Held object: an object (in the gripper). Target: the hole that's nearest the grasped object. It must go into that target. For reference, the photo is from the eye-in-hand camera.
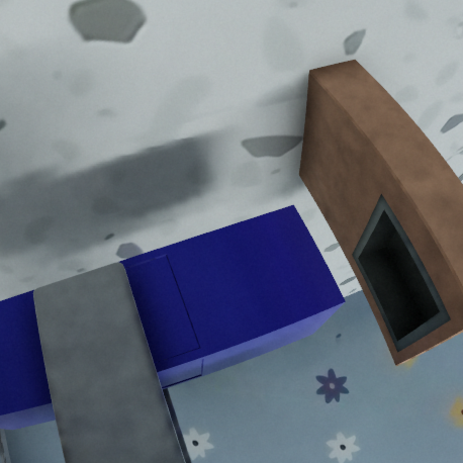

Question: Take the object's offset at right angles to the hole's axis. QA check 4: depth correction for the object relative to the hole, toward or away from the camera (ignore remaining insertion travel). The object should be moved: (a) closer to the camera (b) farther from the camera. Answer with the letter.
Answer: b
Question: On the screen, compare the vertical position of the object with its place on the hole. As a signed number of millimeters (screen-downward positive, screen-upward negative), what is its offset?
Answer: -12 mm
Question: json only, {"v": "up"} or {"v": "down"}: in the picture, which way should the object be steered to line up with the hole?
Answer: {"v": "down"}
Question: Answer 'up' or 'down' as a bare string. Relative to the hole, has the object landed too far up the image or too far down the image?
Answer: up
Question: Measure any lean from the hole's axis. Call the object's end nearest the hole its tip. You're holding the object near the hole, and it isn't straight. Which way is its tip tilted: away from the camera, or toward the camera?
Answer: away
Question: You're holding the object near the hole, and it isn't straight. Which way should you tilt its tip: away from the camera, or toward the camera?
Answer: toward
